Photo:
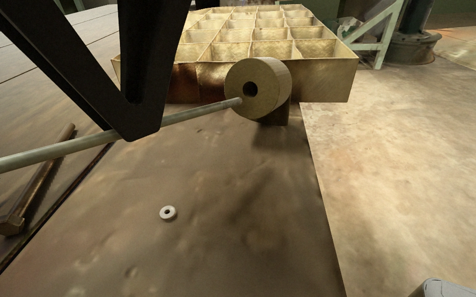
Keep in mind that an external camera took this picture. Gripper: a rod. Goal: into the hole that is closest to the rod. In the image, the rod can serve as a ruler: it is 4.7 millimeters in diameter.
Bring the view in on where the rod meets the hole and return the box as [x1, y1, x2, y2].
[200, 50, 300, 150]
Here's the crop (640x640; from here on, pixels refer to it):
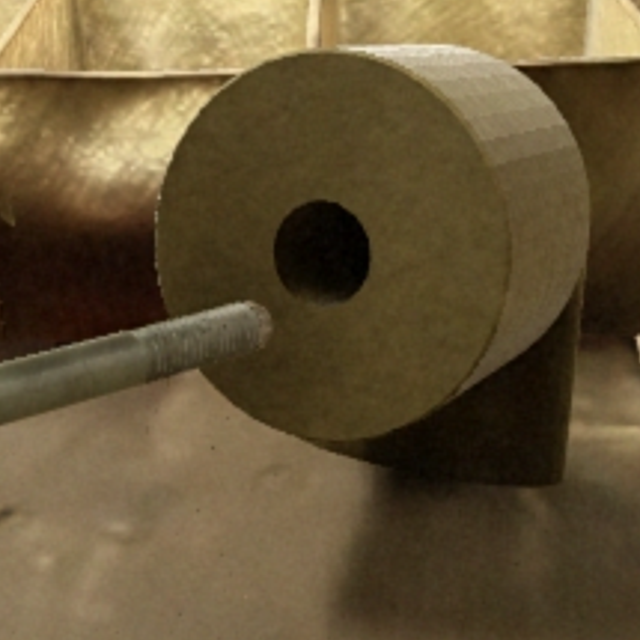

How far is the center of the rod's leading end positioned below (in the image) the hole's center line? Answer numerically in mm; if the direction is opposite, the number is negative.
4.1

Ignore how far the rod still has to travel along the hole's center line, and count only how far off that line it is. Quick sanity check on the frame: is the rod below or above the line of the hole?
Below

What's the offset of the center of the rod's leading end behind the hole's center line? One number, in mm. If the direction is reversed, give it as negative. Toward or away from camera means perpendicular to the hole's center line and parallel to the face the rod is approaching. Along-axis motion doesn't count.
1.8

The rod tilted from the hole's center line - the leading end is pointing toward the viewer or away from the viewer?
toward

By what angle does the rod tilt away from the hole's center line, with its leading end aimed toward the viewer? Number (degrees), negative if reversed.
21
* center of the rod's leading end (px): [263, 322]
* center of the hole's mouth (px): [321, 254]
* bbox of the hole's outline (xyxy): [273, 200, 370, 307]
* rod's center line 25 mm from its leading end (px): [44, 382]
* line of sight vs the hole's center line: 24°
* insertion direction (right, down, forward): [0.43, -0.34, 0.84]
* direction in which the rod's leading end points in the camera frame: [0.72, -0.32, 0.62]
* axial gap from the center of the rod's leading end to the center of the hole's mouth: 13.0 mm
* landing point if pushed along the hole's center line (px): [318, 301]
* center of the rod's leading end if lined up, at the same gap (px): [265, 272]
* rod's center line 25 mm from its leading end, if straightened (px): [128, 376]
